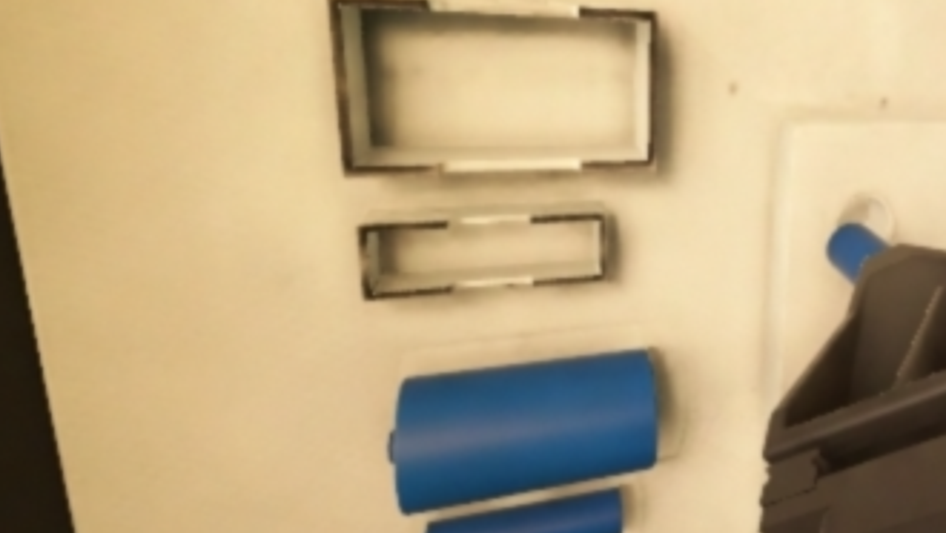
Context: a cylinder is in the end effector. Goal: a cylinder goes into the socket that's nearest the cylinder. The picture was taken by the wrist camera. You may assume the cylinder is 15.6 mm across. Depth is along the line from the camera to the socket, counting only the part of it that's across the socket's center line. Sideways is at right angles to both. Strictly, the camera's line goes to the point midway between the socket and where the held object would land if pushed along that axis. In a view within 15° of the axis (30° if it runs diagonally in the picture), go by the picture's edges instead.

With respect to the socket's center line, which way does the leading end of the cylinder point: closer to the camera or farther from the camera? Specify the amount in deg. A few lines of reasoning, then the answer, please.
If it were straight, the cylinder would be seen about 31° from end-on
It's seen about 29° from end-on
Its rear end leans 31 - 29 = 2° closer to the camera, so its leading end points farther from the camera
=> 2° farther

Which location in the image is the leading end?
(850, 246)

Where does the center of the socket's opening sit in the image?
(863, 225)

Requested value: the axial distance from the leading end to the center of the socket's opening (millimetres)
1.6

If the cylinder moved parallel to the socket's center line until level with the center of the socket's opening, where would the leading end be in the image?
(848, 245)
